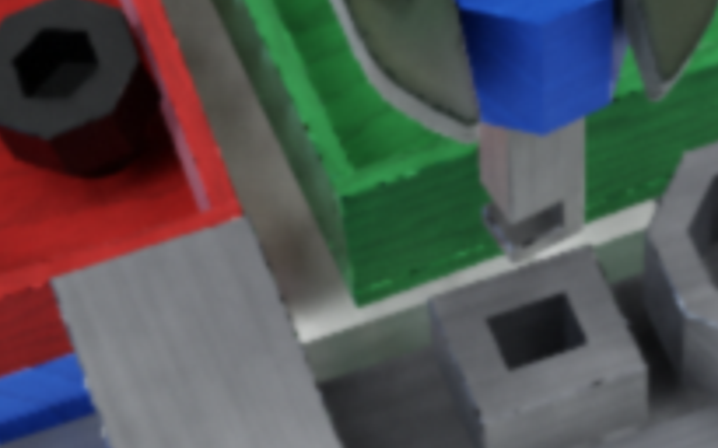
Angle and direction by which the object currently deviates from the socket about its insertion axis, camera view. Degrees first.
9° counterclockwise

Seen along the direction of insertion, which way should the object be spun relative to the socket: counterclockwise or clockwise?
It should be spun clockwise.

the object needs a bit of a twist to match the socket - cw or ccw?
cw

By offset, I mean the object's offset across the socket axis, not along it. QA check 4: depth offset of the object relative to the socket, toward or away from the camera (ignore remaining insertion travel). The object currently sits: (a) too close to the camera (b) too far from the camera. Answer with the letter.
a
